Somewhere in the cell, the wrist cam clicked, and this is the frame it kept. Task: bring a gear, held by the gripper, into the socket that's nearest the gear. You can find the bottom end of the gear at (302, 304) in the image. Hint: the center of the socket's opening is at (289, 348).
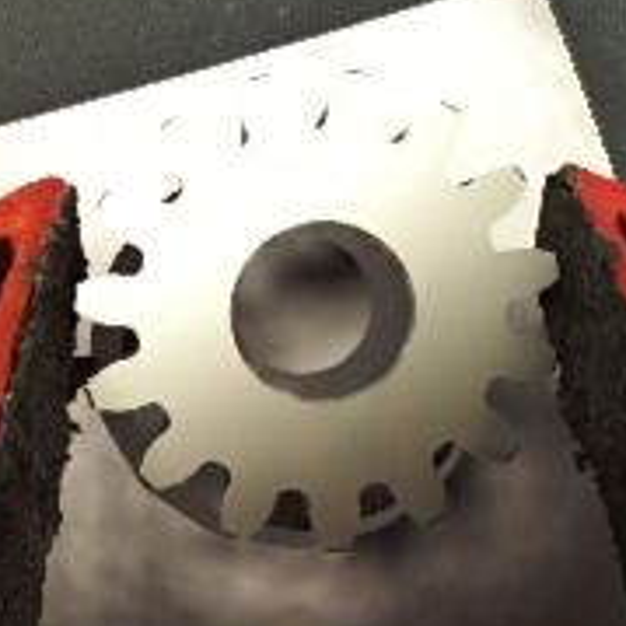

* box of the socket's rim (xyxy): [90, 153, 491, 545]
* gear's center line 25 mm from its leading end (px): (323, 312)
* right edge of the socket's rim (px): (494, 339)
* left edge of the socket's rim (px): (89, 346)
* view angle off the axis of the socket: 6°
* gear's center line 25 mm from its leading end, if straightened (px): (280, 278)
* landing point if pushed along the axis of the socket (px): (306, 308)
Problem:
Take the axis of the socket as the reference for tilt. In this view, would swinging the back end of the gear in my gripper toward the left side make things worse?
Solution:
No
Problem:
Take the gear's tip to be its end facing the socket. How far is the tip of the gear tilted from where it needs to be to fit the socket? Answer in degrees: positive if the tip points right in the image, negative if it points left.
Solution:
-8°
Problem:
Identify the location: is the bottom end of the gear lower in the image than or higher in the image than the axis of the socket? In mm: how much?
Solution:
higher, 4.5 mm
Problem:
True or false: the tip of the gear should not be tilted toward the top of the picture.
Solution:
True
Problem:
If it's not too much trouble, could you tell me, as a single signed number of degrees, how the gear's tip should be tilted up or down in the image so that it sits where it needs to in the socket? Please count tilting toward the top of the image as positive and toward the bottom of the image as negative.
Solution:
-7°
